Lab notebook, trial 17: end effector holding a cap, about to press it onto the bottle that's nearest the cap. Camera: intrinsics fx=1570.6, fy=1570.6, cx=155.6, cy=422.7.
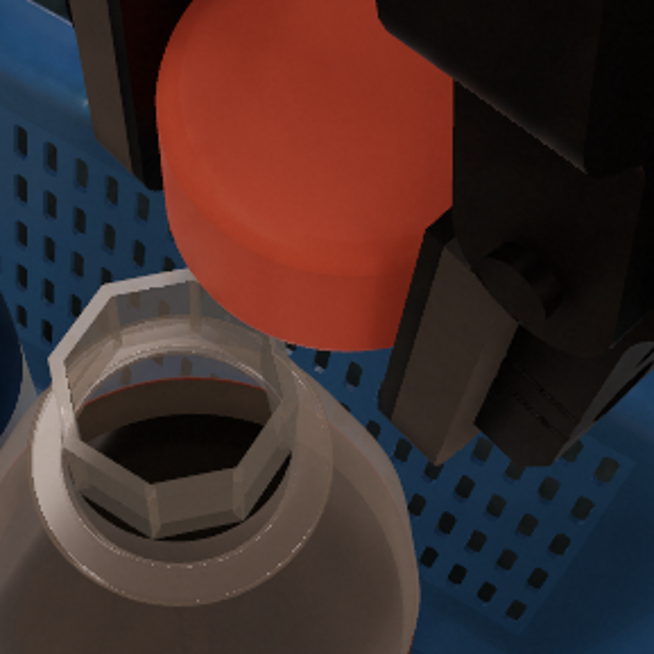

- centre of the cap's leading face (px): [343, 195]
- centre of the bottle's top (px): [171, 379]
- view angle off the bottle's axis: 22°
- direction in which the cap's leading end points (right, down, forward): [0.06, 0.35, 0.93]
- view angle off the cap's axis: 29°
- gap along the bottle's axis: 22 mm
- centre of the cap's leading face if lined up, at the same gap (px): [162, 275]
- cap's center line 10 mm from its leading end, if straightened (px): [352, 131]
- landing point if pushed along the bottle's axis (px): [327, 309]

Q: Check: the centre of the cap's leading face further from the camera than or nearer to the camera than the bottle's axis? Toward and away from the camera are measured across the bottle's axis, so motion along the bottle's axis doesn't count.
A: further

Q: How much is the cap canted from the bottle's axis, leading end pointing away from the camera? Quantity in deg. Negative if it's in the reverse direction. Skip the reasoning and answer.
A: 0

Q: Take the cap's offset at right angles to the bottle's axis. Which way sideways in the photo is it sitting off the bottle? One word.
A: right

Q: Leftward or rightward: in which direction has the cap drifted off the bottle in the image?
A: Rightward
